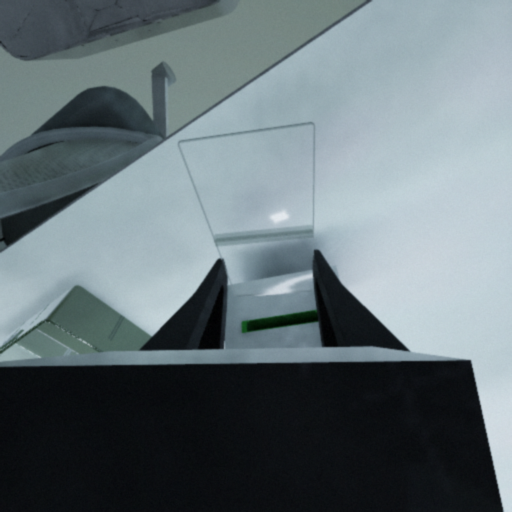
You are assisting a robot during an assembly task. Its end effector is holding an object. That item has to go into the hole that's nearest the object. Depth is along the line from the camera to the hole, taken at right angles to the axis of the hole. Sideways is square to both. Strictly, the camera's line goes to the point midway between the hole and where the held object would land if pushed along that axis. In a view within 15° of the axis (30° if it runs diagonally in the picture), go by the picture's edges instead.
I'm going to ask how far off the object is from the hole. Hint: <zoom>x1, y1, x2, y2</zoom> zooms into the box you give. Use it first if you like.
<zoom>110, 110, 400, 400</zoom>
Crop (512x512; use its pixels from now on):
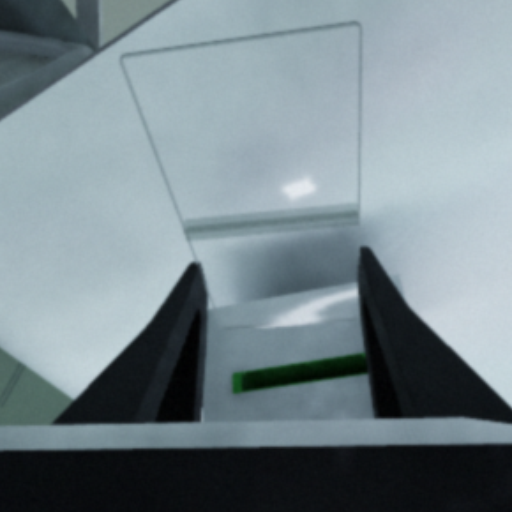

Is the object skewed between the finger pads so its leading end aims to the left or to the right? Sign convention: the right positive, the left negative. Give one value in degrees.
+2

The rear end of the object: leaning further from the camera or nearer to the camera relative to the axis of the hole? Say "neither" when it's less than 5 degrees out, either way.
Further

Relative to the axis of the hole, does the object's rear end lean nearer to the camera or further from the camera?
Further

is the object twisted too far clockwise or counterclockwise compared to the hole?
clockwise

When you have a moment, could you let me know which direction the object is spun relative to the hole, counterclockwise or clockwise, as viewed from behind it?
Clockwise

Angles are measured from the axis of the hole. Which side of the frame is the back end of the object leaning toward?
Right

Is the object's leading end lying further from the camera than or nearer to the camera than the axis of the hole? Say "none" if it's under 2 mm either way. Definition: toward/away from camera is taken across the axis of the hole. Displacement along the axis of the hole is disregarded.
Further

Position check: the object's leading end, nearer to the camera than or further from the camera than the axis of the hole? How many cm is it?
Further, 1.07 cm

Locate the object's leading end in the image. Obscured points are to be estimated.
[289, 324]

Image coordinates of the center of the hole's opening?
[309, 371]

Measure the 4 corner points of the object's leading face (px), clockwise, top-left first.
[222, 326], [357, 317], [357, 321], [222, 330]

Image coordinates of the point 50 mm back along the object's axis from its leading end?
[271, 231]

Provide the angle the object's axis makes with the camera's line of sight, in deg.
33 degrees

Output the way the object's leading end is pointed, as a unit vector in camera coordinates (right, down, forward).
[0.15, 0.64, 0.76]

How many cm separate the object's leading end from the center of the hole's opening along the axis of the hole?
2.50 cm

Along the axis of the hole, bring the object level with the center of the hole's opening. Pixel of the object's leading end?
[301, 346]

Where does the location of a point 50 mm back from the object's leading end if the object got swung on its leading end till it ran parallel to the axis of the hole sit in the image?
[252, 258]

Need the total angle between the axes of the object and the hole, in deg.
12 degrees
